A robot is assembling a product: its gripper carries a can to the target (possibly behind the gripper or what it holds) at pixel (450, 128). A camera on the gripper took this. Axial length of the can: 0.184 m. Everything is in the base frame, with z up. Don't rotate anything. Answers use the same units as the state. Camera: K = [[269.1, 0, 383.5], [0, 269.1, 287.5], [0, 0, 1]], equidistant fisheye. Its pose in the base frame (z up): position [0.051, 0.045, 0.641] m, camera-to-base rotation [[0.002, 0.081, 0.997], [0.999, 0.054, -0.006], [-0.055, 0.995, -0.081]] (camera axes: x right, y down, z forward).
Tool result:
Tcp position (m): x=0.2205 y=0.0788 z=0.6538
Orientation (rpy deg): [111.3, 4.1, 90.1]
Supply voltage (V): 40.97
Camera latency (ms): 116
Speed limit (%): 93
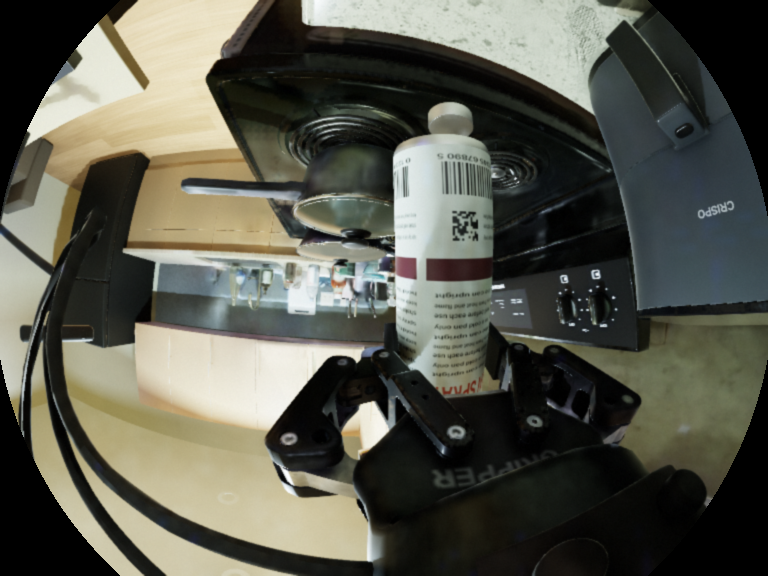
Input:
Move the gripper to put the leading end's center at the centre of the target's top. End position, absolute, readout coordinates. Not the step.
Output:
x=0.2192 y=0.0848 z=0.6386

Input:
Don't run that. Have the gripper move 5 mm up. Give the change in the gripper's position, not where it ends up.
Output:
x=0.0000 y=0.0000 z=0.0050
